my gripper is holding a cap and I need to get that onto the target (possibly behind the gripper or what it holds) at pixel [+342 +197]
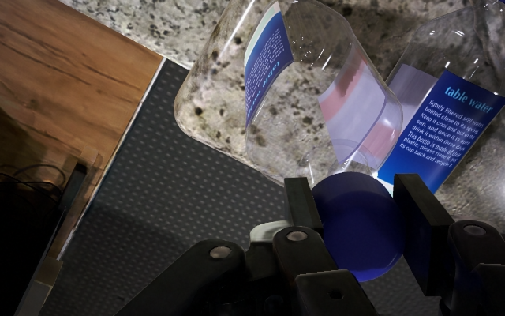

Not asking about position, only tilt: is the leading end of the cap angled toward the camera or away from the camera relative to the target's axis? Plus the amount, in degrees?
12° away
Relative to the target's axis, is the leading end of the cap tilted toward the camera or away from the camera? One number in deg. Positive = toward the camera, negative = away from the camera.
-12
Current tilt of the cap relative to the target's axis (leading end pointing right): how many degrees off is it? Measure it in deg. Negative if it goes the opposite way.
-4
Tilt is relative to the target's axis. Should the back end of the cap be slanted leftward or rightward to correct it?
It should be slanted leftward.
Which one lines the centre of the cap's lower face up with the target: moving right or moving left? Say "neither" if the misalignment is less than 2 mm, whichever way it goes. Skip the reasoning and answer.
neither
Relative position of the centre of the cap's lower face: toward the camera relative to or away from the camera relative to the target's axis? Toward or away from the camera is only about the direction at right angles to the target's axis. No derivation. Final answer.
toward
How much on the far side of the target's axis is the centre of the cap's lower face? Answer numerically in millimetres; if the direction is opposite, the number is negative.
-3
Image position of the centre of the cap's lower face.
(347, 214)
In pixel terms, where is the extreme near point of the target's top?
(334, 168)
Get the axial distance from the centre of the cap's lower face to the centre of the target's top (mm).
13
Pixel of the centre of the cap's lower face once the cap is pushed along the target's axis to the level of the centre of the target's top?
(340, 191)
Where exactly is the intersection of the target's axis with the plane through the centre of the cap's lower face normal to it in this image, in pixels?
(349, 220)
